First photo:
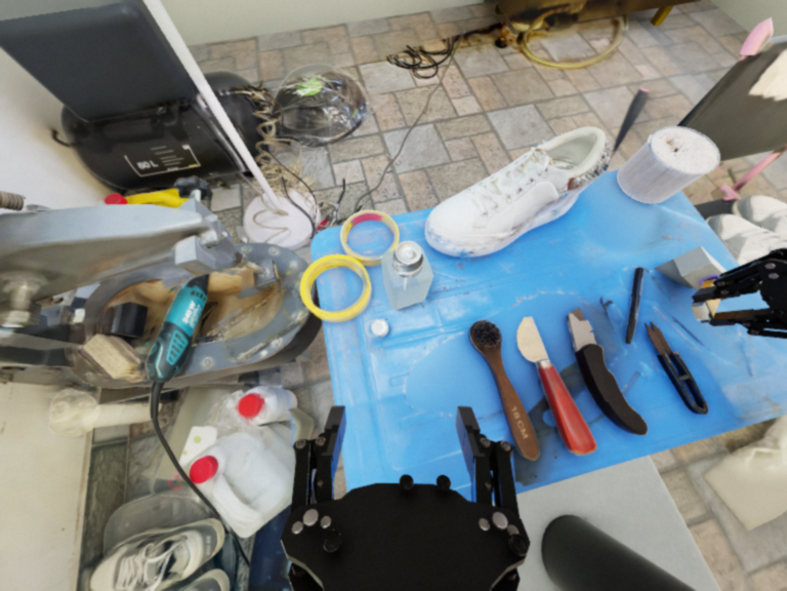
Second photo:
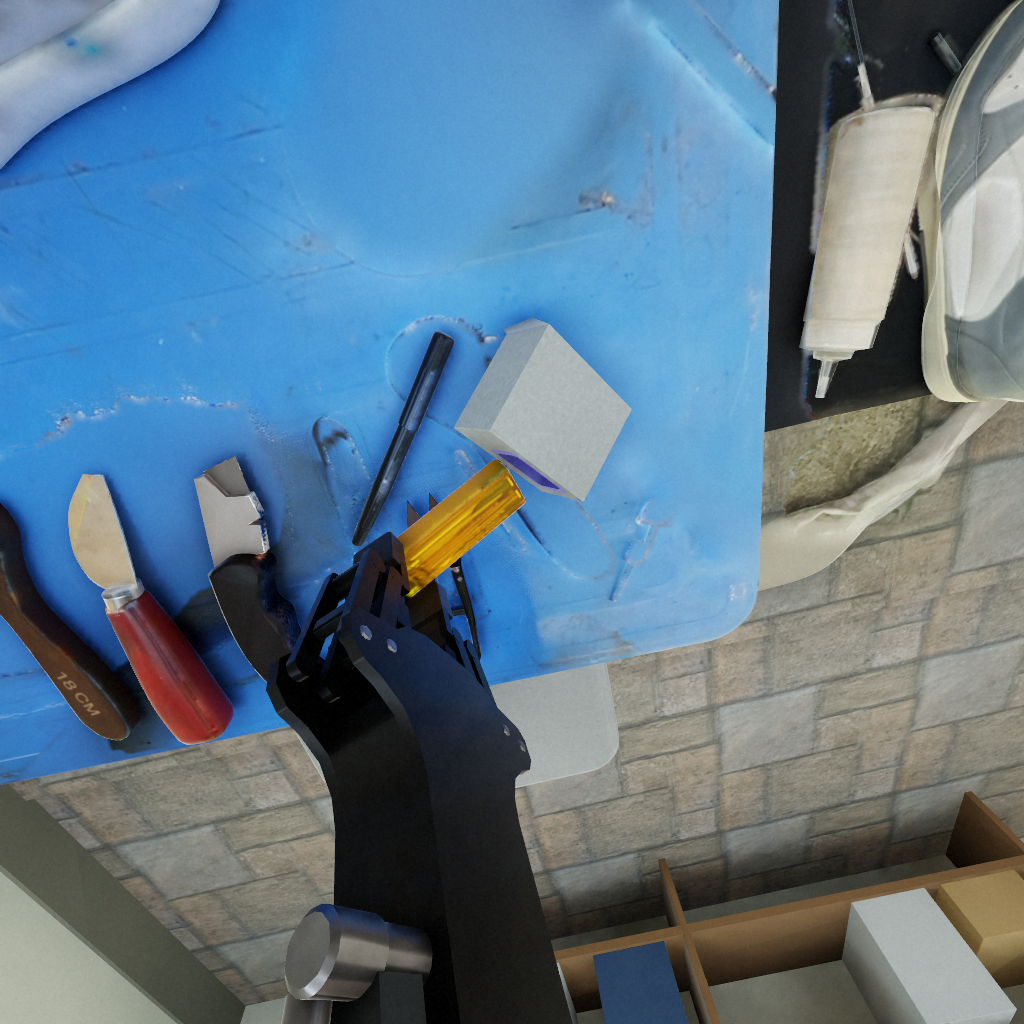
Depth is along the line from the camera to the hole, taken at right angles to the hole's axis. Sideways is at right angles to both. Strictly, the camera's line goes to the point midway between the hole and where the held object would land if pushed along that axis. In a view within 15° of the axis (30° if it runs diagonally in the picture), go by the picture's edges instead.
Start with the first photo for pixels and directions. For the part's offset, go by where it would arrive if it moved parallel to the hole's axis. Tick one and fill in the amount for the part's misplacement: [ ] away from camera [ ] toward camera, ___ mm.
Toward camera, 4 mm
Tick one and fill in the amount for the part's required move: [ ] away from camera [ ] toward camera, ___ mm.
Away from camera, 4 mm
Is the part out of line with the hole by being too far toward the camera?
Yes
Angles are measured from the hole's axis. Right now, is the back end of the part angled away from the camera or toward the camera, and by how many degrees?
Toward the camera, 17 degrees
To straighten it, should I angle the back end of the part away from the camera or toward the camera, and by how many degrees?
Away from the camera, 17 degrees
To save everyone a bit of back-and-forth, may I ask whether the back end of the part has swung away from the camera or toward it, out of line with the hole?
Toward
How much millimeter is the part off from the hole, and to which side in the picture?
3 mm to the left
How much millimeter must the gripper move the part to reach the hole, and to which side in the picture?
3 mm to the right
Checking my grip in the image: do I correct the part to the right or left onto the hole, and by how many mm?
Right, 3 mm
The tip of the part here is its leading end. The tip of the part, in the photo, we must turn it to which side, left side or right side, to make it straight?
left
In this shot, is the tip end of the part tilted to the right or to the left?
It's tilted to the right.
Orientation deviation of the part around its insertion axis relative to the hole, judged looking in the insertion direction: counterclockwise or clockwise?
clockwise
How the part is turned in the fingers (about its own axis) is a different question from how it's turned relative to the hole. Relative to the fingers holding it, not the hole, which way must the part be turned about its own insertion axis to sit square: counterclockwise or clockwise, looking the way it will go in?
Counterclockwise
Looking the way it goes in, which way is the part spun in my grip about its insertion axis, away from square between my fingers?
Clockwise
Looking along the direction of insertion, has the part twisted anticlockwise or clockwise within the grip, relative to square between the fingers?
clockwise
